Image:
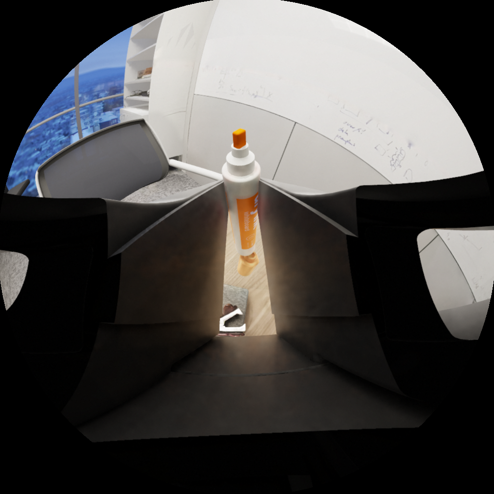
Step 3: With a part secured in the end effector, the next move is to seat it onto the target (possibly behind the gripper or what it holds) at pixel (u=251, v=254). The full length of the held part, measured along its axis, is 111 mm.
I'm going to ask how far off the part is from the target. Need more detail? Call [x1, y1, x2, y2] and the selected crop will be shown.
[190, 190, 290, 290]
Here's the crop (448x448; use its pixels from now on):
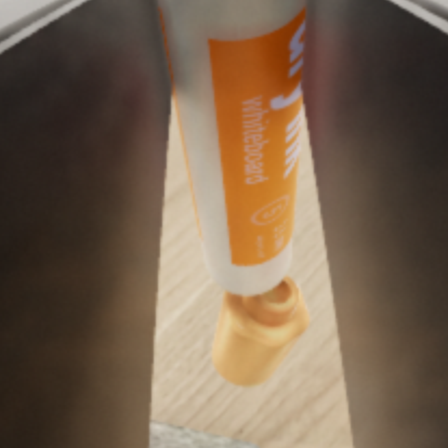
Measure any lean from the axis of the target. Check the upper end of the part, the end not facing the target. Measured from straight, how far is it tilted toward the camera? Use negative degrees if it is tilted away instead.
20°
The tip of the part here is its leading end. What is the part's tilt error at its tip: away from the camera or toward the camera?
The tip is off by 20° away from the camera.
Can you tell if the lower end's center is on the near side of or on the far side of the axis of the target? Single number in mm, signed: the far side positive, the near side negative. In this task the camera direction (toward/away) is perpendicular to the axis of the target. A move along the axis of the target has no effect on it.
0.3
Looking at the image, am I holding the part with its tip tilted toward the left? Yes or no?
No
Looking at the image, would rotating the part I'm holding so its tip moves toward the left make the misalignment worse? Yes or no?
No
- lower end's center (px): (247, 255)
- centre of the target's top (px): (275, 289)
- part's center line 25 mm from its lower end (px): (244, 200)
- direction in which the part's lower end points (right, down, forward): [0.01, 0.38, 0.92]
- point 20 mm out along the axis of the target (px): (303, 229)
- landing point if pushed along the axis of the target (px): (240, 273)
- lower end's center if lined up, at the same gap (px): (283, 271)
